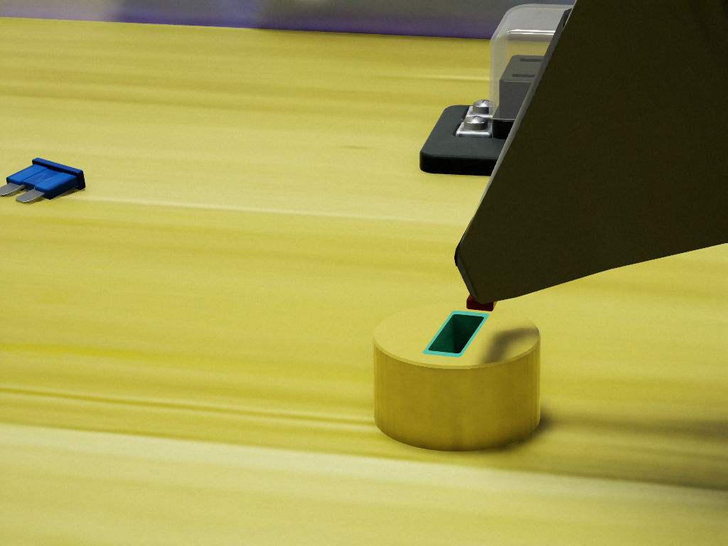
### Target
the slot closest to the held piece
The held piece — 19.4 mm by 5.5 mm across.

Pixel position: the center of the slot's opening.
(456, 333)

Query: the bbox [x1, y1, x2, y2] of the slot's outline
[427, 313, 485, 353]

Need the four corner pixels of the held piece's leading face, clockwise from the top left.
(483, 276), (510, 279), (492, 312), (465, 309)

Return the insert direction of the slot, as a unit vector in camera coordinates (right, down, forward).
[0.02, 0.94, 0.35]

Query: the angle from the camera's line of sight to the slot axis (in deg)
68°

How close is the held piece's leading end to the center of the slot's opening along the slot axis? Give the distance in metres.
0.012 m

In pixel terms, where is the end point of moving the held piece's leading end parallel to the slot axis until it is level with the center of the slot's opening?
(488, 347)

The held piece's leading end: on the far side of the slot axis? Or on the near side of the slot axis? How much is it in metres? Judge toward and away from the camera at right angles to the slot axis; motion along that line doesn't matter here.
Near side, 0.008 m

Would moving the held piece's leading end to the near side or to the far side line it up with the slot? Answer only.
Far side

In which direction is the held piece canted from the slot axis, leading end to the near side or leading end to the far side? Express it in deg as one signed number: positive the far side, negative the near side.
0

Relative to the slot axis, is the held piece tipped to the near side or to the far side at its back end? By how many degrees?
0°

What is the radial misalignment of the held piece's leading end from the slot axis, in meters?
0.010 m
